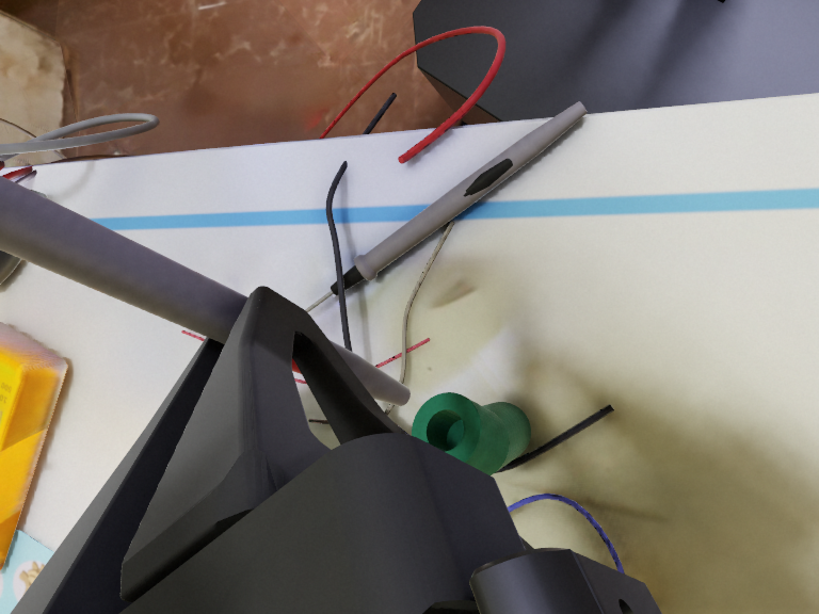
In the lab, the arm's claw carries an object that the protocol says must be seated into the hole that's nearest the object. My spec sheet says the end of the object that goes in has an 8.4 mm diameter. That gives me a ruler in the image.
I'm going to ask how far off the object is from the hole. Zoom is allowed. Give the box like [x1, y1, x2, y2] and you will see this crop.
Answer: [270, 260, 500, 490]
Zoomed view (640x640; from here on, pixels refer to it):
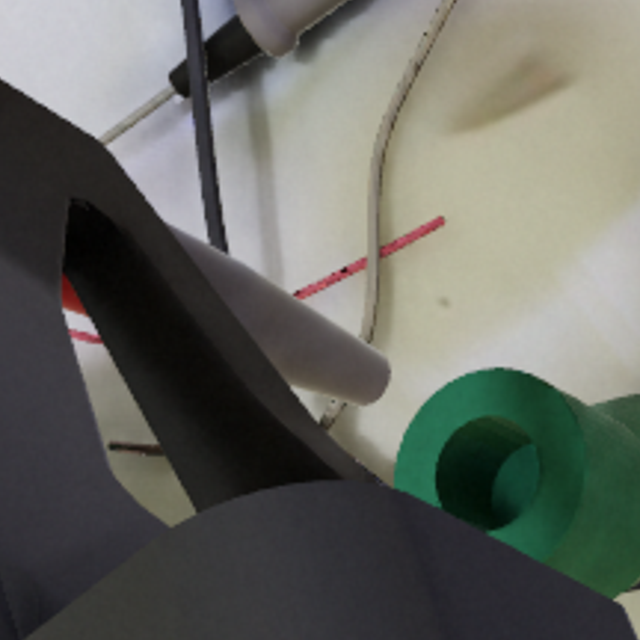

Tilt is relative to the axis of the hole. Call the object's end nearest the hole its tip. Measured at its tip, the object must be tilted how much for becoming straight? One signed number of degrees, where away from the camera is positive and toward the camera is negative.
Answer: +5°

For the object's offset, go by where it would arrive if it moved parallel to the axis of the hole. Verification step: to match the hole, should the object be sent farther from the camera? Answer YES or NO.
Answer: YES

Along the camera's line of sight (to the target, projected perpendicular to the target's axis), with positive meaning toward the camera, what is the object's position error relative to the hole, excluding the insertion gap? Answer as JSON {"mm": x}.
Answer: {"mm": 2.4}

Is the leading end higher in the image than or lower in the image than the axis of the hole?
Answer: higher

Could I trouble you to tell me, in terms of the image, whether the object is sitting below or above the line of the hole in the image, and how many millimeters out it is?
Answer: Above, 4.3 mm

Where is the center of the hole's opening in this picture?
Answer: (486, 473)

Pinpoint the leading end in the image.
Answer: (368, 378)

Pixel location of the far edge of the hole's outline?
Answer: (440, 452)

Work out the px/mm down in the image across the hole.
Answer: 8.4

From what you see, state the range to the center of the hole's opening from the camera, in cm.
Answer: 20.5 cm

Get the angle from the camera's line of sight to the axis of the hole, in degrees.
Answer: 29°

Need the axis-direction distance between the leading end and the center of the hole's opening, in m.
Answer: 0.0351 m

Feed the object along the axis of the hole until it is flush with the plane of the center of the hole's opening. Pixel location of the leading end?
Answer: (516, 446)

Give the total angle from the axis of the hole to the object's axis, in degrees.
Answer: 5°
